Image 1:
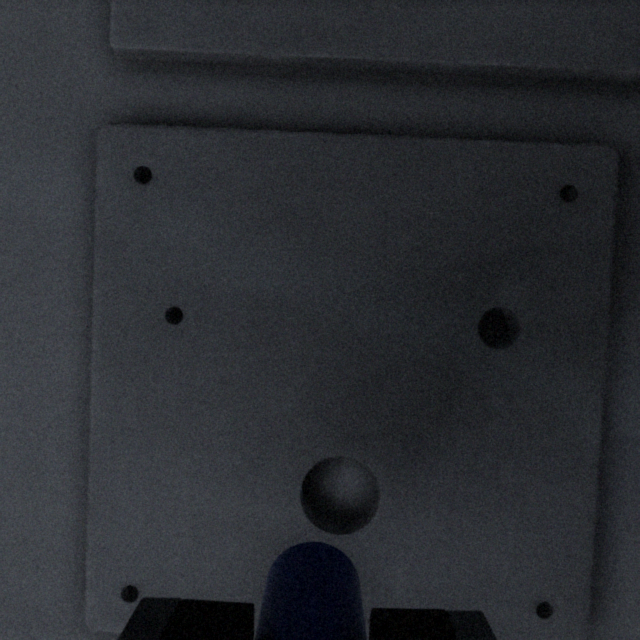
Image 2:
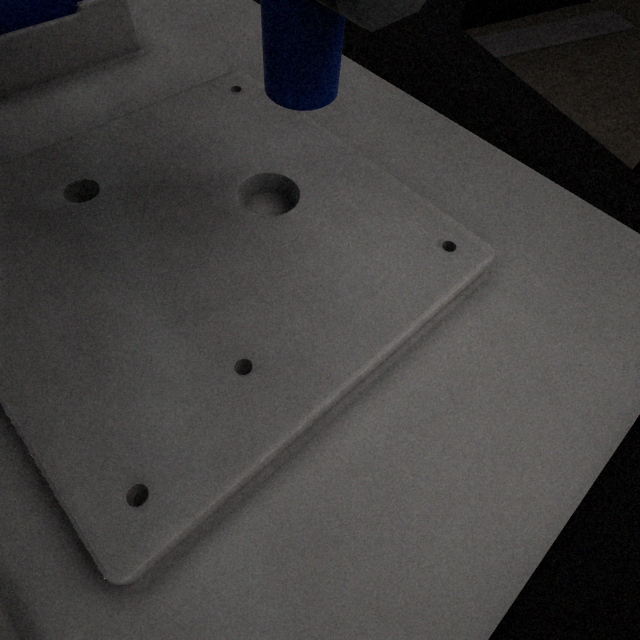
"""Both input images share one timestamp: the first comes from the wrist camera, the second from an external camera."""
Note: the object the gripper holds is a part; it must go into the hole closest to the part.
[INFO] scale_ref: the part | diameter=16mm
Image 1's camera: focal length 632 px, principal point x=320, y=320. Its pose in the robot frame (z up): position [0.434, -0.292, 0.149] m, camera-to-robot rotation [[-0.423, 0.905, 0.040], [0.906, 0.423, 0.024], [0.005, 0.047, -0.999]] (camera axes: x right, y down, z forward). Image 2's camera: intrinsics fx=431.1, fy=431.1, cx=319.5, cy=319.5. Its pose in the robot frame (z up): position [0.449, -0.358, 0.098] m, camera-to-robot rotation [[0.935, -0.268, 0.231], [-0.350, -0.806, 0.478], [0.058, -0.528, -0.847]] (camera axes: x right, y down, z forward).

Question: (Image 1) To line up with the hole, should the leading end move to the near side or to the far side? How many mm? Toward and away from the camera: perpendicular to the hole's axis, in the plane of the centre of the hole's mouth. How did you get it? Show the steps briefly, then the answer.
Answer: Image 1: leading end at x=312, y=586, hole at x=340, y=495
Image 2: leading end at x=301, y=90, hole at x=268, y=193
Let g be the gap along the axis, d the offset away from image 1's camera, and s the offset to the right in image 1
s ≈ -6.1 mm
In image 1 it looks 14.4 mm out along the axis: 0.31 g + 0.95 d + 0.07 s = 14.4
In image 2 it looks 21.5 mm out along the axis: 0.75 g + 0.45 d + 0.49 s = 21.5
Solving: g = 29.0 mm, d = 6.2 mm
=> near side, 6.2 mm
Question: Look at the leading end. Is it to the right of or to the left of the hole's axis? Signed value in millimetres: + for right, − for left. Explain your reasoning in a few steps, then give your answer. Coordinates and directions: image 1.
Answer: Leading end at x=312, y=586, hole at x=340, y=495
Gap along the axis ≈ 29.3 mm
Pushed straight in, it lands at x=313, y=523
Its miss has a component of 28.3 px left
Scale that way ≈ 4.62 px/mm
Offset = 28.3 / 4.62 = 6.1 mm
=> -6.1
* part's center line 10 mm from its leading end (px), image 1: x=311, y=616
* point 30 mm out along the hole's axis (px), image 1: x=347, y=552
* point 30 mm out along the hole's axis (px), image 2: x=262, y=85
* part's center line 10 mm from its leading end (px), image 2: x=302, y=41
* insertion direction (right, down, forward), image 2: [-0.06, 0.53, 0.85]
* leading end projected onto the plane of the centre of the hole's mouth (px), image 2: x=299, y=194
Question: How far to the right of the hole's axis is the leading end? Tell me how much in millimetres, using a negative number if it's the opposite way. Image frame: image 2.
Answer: 8.5
